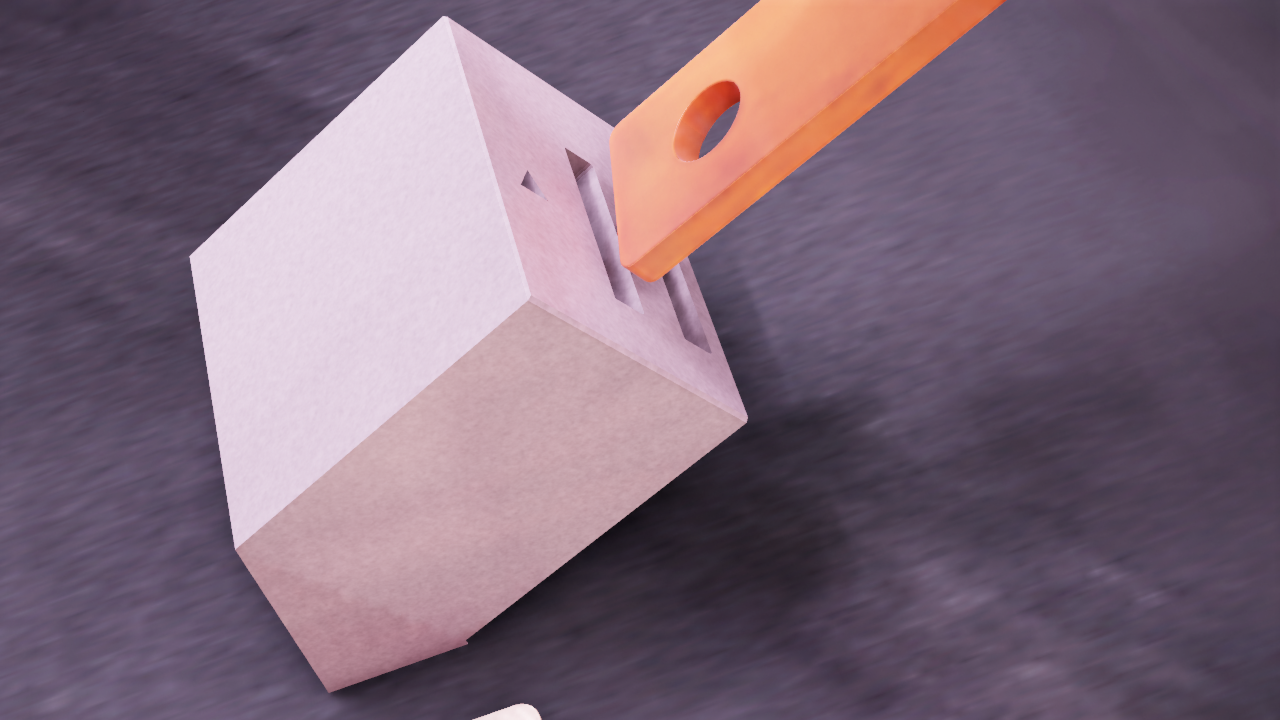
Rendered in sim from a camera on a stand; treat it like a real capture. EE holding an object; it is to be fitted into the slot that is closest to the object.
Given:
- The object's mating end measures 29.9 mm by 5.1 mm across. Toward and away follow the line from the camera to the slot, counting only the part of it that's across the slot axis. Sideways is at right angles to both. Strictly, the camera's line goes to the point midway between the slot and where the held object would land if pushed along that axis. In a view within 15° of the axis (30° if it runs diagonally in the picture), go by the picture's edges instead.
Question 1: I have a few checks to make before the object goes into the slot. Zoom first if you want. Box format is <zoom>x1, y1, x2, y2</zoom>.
<zoom>430, 0, 950, 520</zoom>
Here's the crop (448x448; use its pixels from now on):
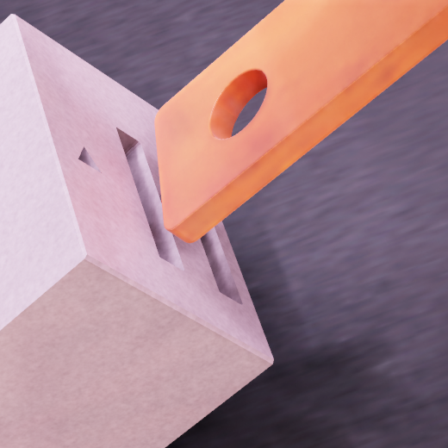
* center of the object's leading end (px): [169, 180]
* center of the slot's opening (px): [149, 197]
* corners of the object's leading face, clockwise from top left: [152, 115], [174, 130], [187, 249], [164, 234]
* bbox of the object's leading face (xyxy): [152, 115, 187, 249]
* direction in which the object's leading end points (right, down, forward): [-0.69, 0.54, 0.48]
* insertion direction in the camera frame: [-0.72, 0.58, 0.38]
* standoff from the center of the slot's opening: 4.4 mm
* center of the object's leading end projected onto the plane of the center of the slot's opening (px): [149, 197]
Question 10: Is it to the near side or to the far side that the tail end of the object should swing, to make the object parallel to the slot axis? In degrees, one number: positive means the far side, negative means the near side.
6.0
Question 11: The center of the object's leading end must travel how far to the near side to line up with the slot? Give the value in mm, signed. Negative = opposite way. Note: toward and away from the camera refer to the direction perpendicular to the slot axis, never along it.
0.2
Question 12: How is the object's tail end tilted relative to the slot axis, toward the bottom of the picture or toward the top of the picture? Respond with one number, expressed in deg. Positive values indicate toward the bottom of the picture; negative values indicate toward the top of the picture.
0.6
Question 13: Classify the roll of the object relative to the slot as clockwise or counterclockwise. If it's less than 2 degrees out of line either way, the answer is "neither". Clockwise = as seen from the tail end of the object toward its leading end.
clockwise
